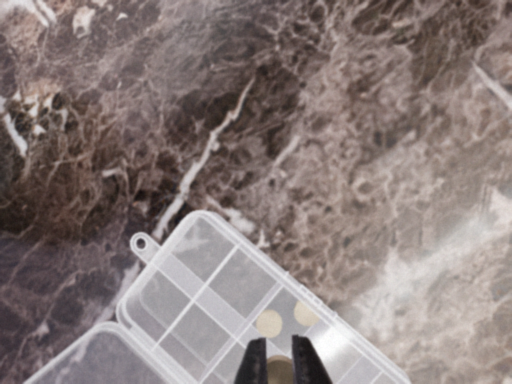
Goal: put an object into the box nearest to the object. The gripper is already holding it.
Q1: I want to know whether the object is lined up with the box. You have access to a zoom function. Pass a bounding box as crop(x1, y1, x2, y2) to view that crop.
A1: crop(210, 224, 370, 384)
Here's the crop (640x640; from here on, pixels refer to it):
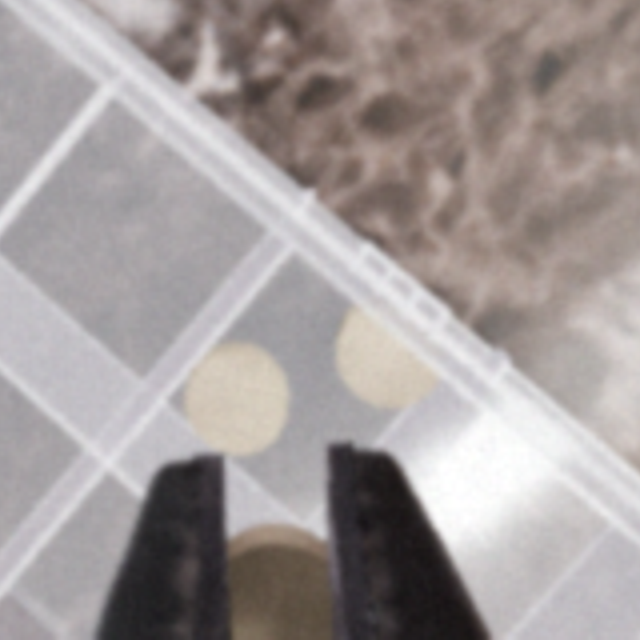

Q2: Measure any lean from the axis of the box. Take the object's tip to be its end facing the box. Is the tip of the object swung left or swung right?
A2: It's swung left.

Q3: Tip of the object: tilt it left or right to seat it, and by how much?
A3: Right by 7°

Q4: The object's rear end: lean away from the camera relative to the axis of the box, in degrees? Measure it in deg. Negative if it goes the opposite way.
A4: 1

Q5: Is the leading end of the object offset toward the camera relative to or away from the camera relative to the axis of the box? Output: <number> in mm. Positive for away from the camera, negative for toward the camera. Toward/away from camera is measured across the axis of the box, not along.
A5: -0.1

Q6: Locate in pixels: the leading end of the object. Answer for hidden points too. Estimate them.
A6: (276, 584)

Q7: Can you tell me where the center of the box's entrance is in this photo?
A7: (292, 438)

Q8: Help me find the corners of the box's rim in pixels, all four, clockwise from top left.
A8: (292, 249), (481, 411), (292, 626), (112, 463)

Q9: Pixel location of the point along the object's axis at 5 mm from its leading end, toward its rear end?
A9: (278, 624)

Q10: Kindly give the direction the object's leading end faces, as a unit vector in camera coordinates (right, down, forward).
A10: [0.05, -0.04, 1.00]

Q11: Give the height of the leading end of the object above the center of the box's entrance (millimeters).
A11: 25.2 mm

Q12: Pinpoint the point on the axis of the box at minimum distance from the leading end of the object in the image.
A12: (270, 583)

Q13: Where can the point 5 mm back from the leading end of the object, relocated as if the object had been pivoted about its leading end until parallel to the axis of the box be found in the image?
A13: (271, 622)
